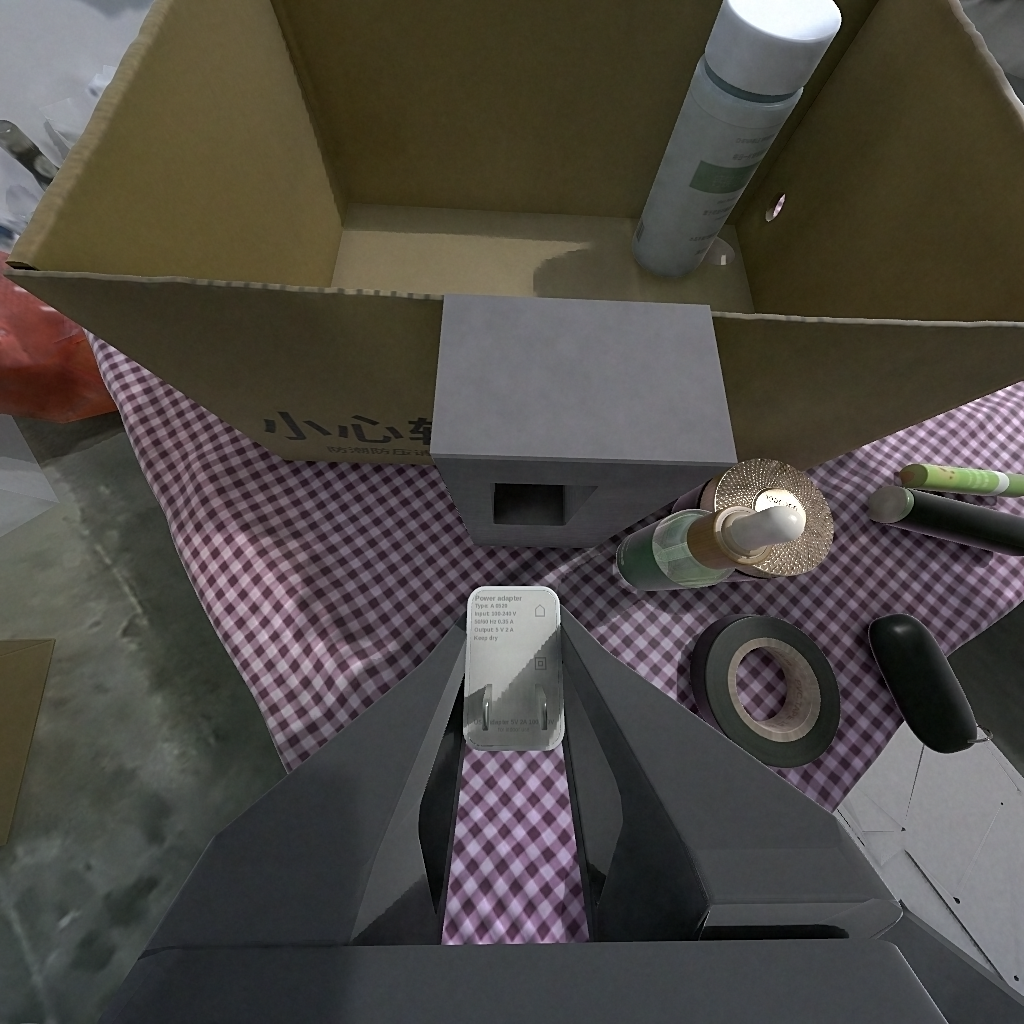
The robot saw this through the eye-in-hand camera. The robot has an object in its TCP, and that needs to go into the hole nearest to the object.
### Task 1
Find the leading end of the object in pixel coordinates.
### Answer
(512, 589)

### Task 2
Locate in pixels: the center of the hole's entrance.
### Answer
(535, 509)

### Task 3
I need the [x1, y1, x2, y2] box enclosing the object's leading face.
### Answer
[473, 586, 554, 592]

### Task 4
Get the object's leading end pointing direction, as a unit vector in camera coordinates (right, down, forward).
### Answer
[0.00, -0.96, 0.28]

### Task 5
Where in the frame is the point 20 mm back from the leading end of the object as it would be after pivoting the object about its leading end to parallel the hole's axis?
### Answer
(511, 651)

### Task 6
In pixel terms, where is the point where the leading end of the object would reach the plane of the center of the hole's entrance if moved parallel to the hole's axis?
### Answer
(513, 521)

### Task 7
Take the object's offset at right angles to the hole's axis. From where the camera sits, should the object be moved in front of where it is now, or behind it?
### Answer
in front

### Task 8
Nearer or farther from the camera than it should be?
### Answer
farther

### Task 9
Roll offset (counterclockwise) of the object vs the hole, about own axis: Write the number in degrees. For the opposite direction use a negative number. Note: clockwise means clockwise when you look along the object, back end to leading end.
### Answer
+1.2

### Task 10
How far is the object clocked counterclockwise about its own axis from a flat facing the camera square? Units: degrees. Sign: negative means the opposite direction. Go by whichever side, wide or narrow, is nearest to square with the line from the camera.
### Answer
-0.8

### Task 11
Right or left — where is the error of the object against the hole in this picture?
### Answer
Left

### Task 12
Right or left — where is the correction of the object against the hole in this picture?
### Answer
Right

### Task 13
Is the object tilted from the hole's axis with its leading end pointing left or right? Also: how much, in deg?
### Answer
Left, 1.1°

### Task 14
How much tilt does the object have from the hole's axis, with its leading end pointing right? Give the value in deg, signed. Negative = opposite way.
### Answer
-1.1

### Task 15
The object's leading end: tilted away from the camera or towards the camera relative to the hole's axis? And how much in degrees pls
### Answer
Away, 0.7°

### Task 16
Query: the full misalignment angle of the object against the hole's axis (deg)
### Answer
1.3°
